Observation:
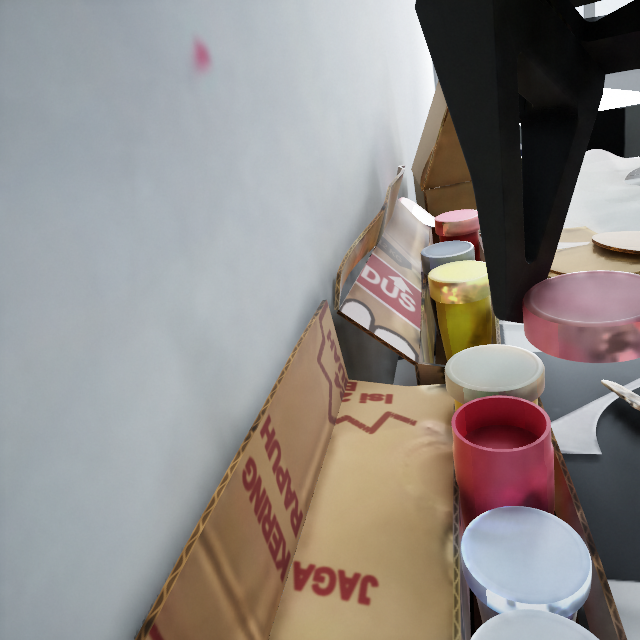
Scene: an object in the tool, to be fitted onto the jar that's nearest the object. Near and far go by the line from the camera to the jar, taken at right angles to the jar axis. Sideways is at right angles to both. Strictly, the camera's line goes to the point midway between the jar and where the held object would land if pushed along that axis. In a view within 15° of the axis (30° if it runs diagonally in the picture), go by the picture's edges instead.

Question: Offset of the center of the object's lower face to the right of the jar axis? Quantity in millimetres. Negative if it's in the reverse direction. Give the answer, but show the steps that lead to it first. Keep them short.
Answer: Leading end at (593, 329), jar at (499, 421)
Gap along the axis ≈ 25.1 mm
Pushed straight on, it lands at (592, 417)
Its miss has a component of 93.2 px right
Scale that way ≈ 4.19 px/mm
Offset = 93.2 / 4.19 = 22.2 mm
Answer: 22.2
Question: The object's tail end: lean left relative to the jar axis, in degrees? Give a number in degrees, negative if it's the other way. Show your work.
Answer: Leading end at (593, 329)
10 mm back along its center line: (593, 291)
If it were straight, that would be at (593, 290)
The difference has a component of 0.6 px left
At about 4.95 px/mm, that's 0.6 / 4.95 = 0.1 mm
Its tail end leans asin(0.1 / 10) = 1° that way, so its leading end points right
Answer: 1
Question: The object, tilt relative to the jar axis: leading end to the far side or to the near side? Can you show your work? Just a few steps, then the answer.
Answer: Leading end at (593, 329)
10 mm back along its center line: (593, 291)
If it were straight, that would be at (593, 290)
The difference has a component of 0.7 px to the near side
At about 1.73 px/mm, that's 0.7 / 1.73 = 0.4 mm
Its tail end leans asin(0.4 / 10) = 2° that way, so its leading end points to the far side
Answer: Far side
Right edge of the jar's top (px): (551, 423)
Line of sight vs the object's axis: 61°
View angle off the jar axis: 54°
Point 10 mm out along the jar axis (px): (497, 389)
